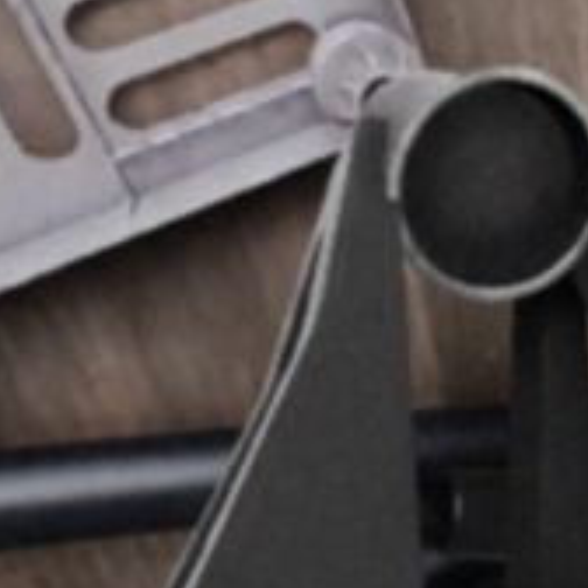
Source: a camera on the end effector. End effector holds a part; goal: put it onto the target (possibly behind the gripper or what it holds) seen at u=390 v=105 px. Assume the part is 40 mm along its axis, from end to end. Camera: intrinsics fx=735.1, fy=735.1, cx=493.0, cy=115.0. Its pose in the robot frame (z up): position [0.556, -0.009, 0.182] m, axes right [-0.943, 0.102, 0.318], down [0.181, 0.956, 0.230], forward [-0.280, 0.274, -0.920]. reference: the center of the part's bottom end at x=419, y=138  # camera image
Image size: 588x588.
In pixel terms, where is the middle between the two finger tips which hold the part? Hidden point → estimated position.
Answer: x=460, y=152

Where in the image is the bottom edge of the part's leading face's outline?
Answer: x=423, y=204

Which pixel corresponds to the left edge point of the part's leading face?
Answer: x=351, y=144

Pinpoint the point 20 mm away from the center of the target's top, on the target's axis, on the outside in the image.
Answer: x=412, y=130

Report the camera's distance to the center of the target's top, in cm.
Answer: 14.7 cm

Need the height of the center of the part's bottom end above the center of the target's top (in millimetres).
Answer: 24.7 mm

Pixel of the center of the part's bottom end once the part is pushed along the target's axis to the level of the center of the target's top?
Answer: x=391, y=106

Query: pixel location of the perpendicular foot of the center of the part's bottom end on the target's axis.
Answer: x=418, y=137

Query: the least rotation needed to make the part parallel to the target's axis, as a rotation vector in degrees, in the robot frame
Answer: [-7, 2, 0]

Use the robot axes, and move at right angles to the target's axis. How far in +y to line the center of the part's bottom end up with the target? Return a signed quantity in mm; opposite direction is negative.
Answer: -0.1

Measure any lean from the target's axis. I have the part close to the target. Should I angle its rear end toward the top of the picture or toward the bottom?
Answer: Bottom

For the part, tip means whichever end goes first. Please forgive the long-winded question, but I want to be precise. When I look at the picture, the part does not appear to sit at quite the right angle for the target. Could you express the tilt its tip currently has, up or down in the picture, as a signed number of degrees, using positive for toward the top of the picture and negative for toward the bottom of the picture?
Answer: -7°

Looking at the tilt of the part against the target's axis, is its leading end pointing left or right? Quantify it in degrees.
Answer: left, 2 degrees

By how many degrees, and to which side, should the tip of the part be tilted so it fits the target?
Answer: 2° to the right

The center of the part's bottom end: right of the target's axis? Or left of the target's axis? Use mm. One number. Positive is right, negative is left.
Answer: +0.3

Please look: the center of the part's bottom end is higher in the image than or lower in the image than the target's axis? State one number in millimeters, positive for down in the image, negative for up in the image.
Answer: +0.1

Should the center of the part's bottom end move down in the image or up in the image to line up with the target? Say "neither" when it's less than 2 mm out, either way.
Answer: neither
